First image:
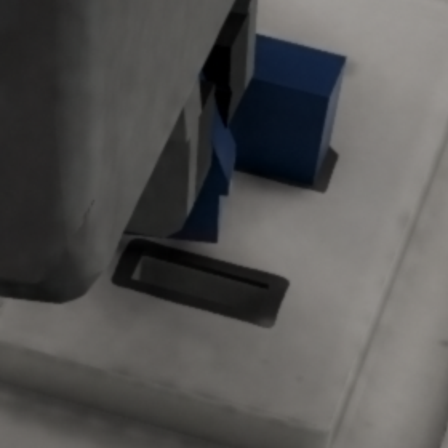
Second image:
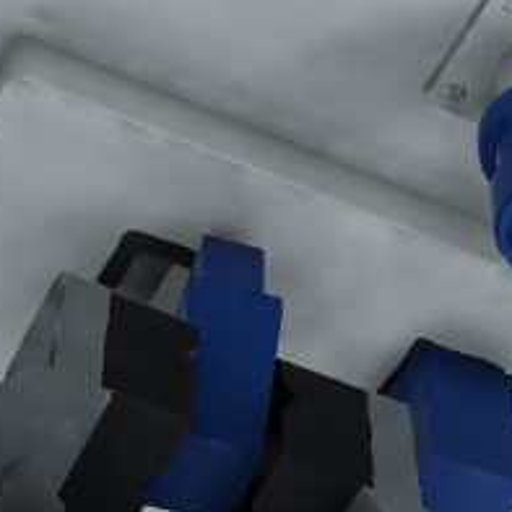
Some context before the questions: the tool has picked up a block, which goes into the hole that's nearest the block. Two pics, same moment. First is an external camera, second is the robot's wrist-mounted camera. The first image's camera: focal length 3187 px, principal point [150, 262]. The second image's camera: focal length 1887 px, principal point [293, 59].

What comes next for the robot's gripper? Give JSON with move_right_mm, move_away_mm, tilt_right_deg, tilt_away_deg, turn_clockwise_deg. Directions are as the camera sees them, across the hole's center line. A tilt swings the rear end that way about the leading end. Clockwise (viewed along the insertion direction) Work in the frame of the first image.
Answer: {"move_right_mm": 7.7, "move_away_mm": -6.6, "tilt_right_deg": 6, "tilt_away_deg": 1, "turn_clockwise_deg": 9}
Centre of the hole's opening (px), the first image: [200, 281]
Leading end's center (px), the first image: [156, 223]
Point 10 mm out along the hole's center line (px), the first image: [209, 227]
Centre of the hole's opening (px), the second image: [134, 321]
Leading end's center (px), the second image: [208, 310]
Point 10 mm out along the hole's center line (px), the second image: [127, 385]
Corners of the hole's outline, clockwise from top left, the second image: [139, 249], [202, 273], [129, 389], [68, 367]
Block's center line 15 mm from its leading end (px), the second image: [204, 400]
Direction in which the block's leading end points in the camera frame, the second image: [-0.01, -0.48, 0.87]
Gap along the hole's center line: 4.1 mm
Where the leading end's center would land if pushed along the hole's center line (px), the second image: [210, 284]
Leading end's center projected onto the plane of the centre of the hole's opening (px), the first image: [152, 245]
